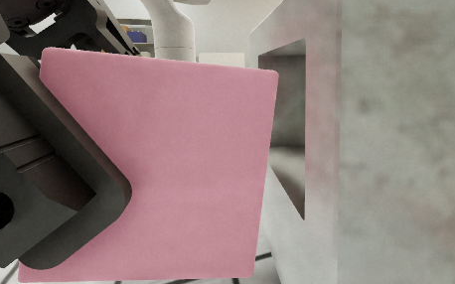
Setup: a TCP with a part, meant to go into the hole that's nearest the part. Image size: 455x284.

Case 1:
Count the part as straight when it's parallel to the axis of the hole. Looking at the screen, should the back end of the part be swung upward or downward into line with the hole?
downward
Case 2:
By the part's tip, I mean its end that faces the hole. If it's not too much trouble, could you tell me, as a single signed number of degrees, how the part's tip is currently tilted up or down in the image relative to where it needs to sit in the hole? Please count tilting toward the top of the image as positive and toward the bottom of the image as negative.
-9°
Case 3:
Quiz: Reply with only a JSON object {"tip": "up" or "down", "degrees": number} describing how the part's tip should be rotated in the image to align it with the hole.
{"tip": "up", "degrees": 9}
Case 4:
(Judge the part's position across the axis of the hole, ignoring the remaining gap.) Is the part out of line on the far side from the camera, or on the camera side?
On the camera side, 5.2 mm.
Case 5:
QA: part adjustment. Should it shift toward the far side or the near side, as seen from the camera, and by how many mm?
Far side, 5.2 mm
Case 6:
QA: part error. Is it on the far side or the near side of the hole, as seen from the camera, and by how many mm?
Near side, 5.2 mm
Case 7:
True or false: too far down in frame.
True
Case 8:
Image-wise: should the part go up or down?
Up
